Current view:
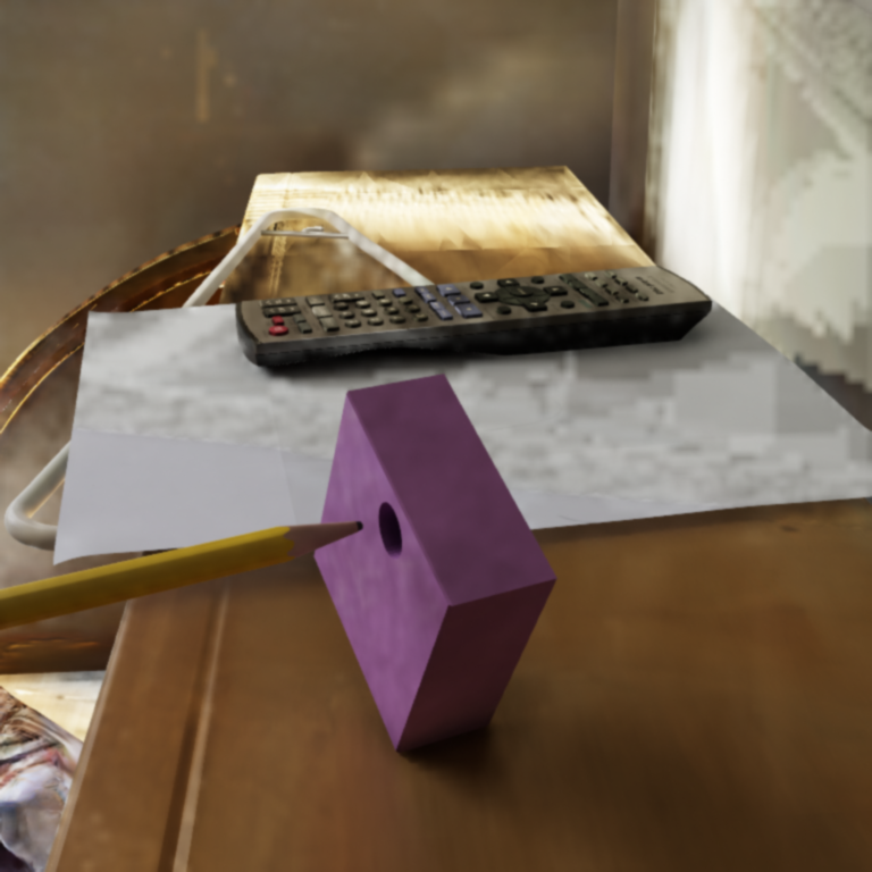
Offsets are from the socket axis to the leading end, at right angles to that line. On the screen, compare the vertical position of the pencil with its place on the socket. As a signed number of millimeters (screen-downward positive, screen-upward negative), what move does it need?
+2.4 mm
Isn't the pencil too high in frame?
Yes
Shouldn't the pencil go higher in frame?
No
